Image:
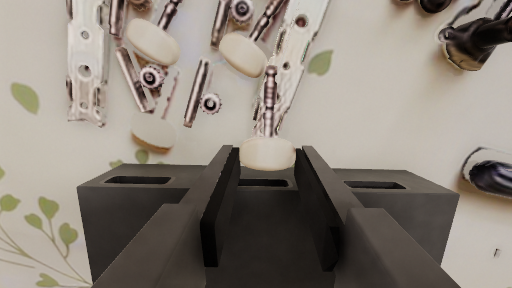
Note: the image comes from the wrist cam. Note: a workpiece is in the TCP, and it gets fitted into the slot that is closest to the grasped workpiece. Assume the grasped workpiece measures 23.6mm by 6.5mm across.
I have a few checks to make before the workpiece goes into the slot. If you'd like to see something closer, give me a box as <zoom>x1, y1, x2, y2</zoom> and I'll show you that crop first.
<zoom>180, 0, 390, 210</zoom>
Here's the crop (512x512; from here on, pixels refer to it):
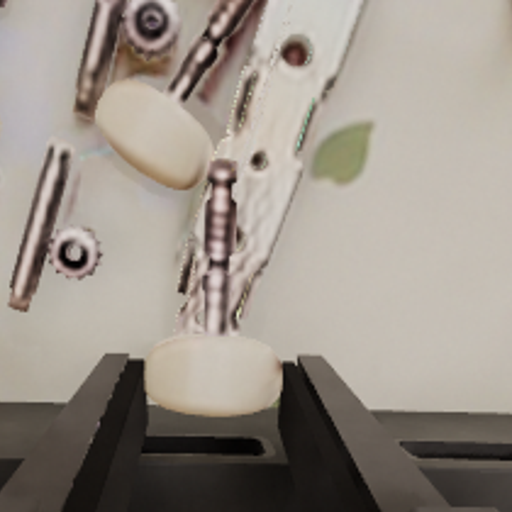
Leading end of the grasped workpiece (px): x=211, y=413
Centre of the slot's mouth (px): x=192, y=444
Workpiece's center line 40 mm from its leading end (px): x=219, y=173
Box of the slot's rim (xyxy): [119, 434, 267, 455]
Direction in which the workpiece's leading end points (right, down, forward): [-0.03, 0.99, 0.12]
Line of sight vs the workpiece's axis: 76 deg
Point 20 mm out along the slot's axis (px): x=197, y=333
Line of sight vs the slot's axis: 67 deg
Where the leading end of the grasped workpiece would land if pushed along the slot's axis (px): x=209, y=446
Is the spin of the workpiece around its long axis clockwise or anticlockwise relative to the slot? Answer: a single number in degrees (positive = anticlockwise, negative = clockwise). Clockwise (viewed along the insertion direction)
-3
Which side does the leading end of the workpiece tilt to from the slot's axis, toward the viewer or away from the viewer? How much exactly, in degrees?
Toward, 6 deg
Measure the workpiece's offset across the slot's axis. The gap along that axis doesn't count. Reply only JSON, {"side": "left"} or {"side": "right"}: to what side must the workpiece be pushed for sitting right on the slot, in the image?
{"side": "left"}
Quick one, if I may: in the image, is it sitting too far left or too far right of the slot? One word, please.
right
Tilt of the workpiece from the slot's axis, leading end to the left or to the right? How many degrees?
Right, 1 deg
